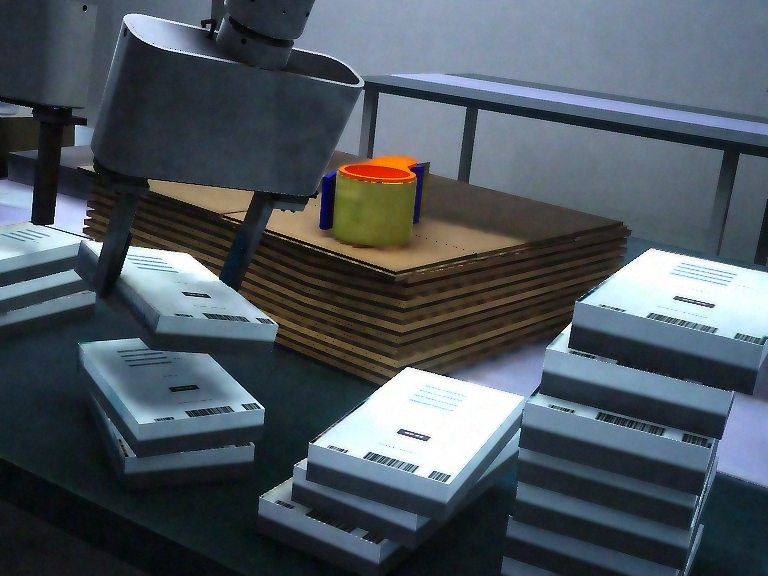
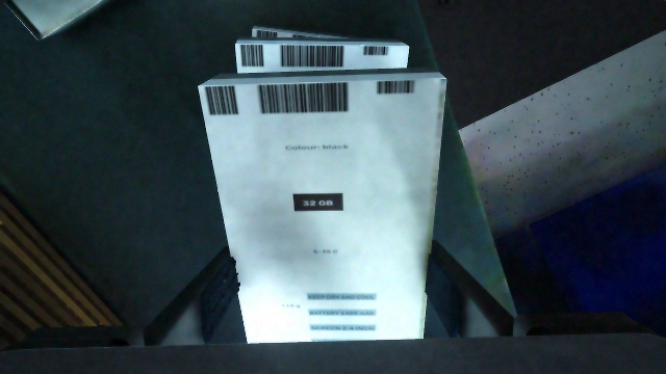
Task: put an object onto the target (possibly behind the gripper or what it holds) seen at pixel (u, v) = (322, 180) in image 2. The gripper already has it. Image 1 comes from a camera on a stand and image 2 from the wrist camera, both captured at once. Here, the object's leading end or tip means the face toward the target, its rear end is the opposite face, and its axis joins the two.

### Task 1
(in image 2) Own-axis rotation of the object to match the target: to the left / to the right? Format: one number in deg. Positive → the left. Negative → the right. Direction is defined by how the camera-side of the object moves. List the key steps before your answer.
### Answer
Across its leading end, its midline runs from (245, 230) to (421, 228)
Matched to the target, that would run from (244, 225) to (420, 234)
So it's rolled about 4° to the left
Answer: -4
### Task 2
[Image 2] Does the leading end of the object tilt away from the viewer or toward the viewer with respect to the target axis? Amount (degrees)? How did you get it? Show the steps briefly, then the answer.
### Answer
Leading end at (332, 229)
20 mm back along its center line: (329, 253)
If it were straight, that would be at (338, 255)
The difference has a component of 2.8 px toward the viewer
At about 1.73 px/mm, that's 2.8 / 1.73 = 1.6 mm
Its rear end leans asin(1.6 / 20) = 5° that way, so its leading end points away from the viewer
Answer: Away, 5°
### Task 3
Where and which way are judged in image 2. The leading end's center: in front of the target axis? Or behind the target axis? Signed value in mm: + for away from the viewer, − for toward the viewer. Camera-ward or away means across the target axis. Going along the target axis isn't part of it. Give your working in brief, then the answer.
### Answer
Image 2: leading end at (332, 229), target at (322, 180)
Image 1: leading end at (167, 312), target at (166, 373)
Let g be the gap along the axis, d the offset away from image 2's camera, and s the offset to the right in image 2
s ≈ -0.9 mm
In image 2 it looks 24.9 mm out along the axis: 0.48 g + 0.88 d = 24.9
In image 1 it looks 43.6 mm out along the axis: 0.93 g + 0.32 d - 0.2 s = 43.6
Solving: g = 45.5 mm, d = 3.5 mm
Answer: 3.5
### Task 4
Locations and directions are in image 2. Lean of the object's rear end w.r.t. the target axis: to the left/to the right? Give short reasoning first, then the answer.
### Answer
Leading end at (332, 229)
20 mm back along its center line: (329, 253)
If it were straight, that would be at (338, 255)
The difference has a component of 7.6 px to the left
At about 2.23 px/mm, that's 7.6 / 2.23 = 3.4 mm
Its rear end leans asin(3.4 / 20) = 10° that way, so its leading end points to the right
Answer: Left
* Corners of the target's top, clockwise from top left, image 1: (76, 342), (187, 333), (265, 408), (138, 424)
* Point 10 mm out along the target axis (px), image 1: (166, 360)
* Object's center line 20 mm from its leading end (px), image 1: (174, 285)
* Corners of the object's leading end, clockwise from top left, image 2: (218, 73), (433, 66), (412, 341), (263, 339)
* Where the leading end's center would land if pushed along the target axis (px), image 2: (321, 185)
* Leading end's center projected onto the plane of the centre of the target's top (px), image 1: (164, 371)
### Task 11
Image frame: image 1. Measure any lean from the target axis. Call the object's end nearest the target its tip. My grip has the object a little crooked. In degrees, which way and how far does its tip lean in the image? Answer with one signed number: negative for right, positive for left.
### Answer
11°
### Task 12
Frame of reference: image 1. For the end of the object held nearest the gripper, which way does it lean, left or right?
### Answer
right
